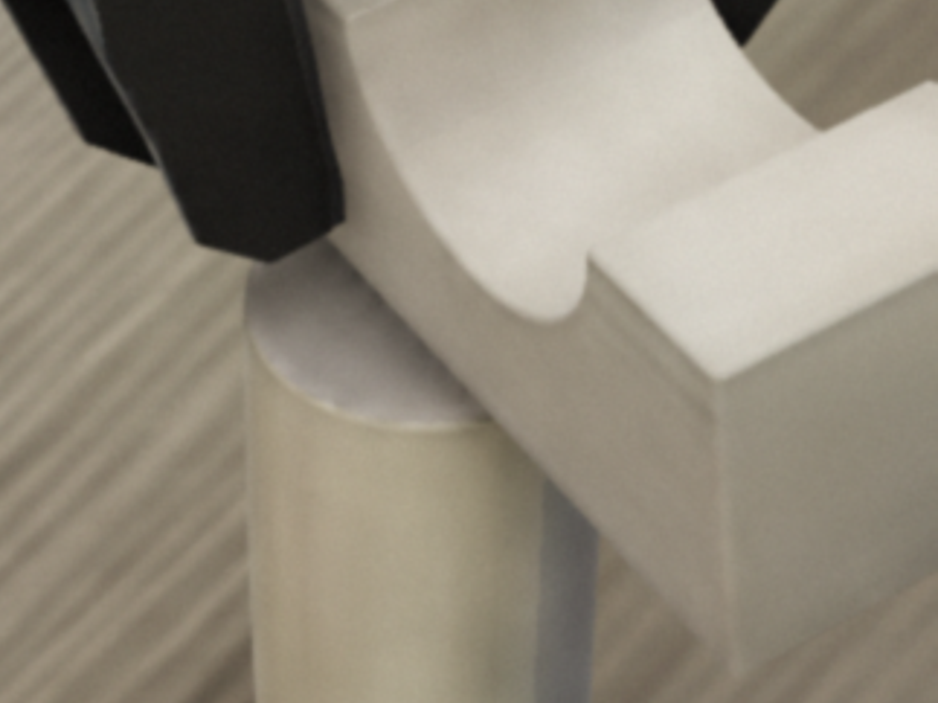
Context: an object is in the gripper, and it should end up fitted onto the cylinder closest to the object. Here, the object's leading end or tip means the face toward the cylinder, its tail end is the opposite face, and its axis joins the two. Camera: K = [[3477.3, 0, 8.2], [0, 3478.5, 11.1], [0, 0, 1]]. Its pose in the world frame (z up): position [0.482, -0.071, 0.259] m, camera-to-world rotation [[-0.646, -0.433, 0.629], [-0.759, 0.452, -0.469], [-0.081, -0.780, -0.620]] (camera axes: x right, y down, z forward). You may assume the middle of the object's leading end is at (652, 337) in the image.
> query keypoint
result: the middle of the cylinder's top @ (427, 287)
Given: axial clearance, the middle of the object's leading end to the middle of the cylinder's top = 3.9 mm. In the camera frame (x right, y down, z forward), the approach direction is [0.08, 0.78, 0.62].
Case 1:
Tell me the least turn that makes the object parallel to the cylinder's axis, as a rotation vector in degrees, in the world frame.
[4, -3, 0]

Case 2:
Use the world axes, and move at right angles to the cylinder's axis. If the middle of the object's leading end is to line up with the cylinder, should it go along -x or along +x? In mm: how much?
18.9 mm +x

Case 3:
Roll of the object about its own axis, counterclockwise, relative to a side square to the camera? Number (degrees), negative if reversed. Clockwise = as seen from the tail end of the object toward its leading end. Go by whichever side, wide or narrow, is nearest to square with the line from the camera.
+31

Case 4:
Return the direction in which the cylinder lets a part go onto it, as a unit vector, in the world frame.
[0.00, 0.00, -1.00]

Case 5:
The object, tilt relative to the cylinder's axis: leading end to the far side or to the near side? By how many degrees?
1 degree to the far side

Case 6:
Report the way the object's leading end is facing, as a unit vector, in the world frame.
[-0.06, -0.08, -1.00]
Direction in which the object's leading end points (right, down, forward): [0.18, 0.77, 0.61]

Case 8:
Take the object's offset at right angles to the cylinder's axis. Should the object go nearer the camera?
No

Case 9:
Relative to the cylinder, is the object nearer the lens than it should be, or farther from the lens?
Nearer

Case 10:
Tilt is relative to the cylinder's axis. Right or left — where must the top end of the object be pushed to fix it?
It must be pushed to the right.

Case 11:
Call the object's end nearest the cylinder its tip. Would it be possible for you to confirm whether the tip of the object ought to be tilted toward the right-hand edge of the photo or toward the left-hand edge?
It ought to be tilted toward the left-hand edge.
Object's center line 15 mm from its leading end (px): (640, 192)
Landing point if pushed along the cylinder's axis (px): (651, 373)
